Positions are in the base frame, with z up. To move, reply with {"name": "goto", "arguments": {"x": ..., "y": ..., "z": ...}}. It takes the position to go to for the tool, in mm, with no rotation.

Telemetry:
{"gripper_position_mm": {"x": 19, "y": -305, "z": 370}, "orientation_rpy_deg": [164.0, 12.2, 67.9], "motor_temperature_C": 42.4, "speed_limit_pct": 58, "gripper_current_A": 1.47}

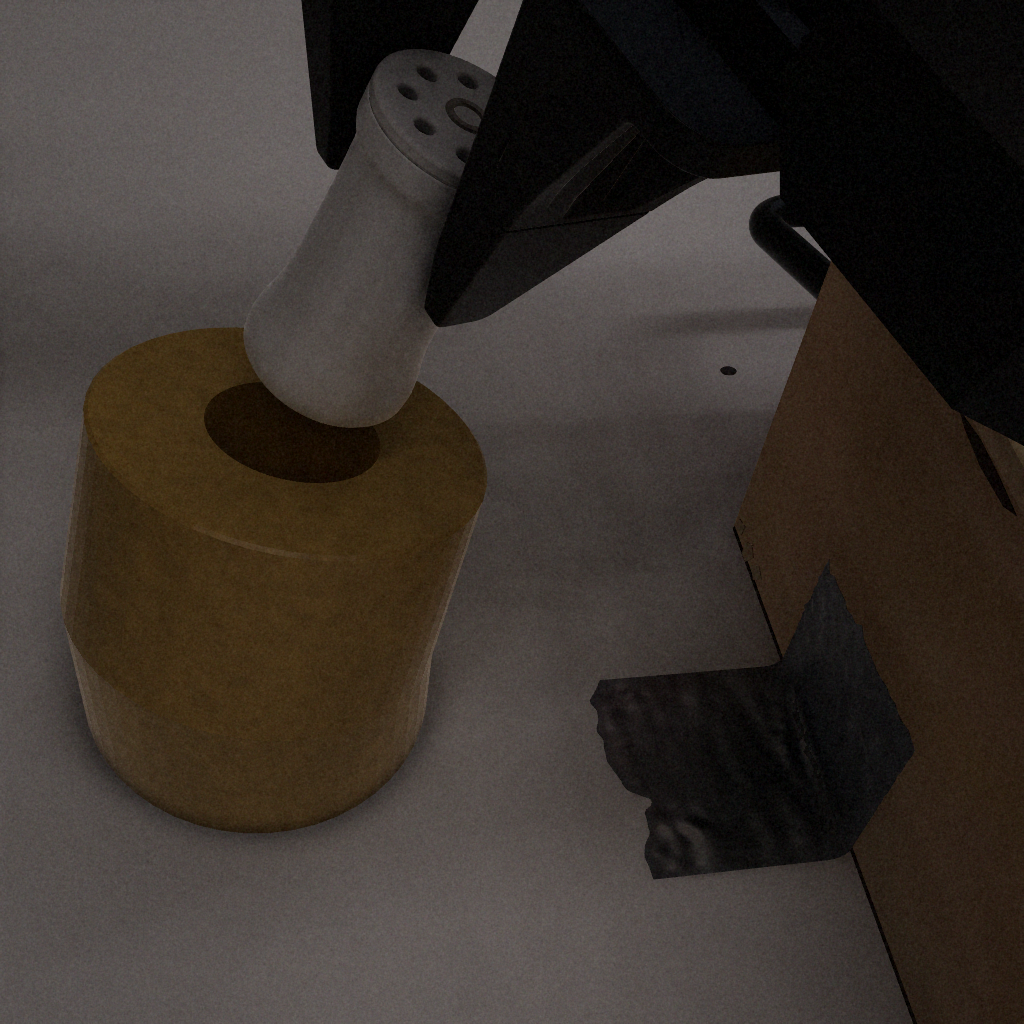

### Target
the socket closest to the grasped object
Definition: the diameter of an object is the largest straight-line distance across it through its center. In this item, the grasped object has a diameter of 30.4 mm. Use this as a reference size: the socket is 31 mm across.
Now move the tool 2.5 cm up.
{"name": "goto", "arguments": {"x": 19, "y": -305, "z": 395}}
